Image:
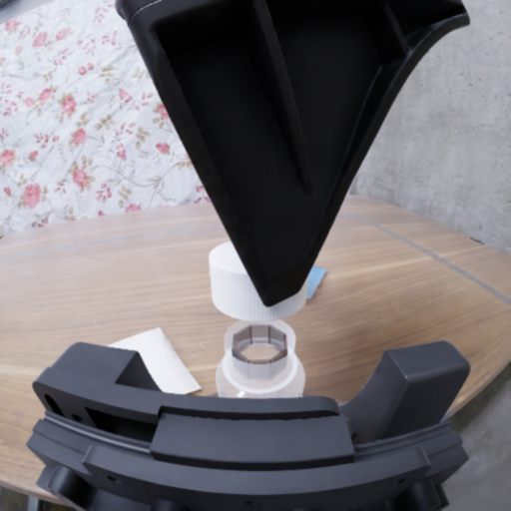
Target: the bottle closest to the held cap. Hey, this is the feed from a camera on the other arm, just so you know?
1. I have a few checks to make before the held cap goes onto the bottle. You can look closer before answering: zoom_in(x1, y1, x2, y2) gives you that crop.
zoom_in(180, 240, 330, 390)
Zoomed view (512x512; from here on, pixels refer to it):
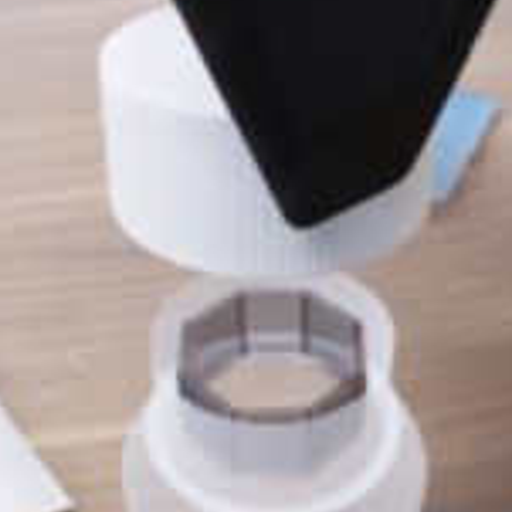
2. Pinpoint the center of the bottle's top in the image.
(272, 347)
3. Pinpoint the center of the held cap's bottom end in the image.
(271, 187)
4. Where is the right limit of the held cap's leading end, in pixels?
(429, 185)
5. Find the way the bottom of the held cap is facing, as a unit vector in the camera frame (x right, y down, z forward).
[0.01, 0.93, 0.36]
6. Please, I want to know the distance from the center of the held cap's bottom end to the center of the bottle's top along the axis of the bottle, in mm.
25 mm
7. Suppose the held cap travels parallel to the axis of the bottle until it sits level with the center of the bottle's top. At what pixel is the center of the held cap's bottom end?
(273, 347)
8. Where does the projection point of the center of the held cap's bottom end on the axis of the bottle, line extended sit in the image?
(270, 187)
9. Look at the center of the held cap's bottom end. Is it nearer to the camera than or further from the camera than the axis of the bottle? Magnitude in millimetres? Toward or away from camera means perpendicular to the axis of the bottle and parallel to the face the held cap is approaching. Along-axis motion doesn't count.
0 mm
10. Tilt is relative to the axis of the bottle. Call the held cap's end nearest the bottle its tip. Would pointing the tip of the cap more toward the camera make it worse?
Yes
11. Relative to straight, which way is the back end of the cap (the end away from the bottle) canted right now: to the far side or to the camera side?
Far side
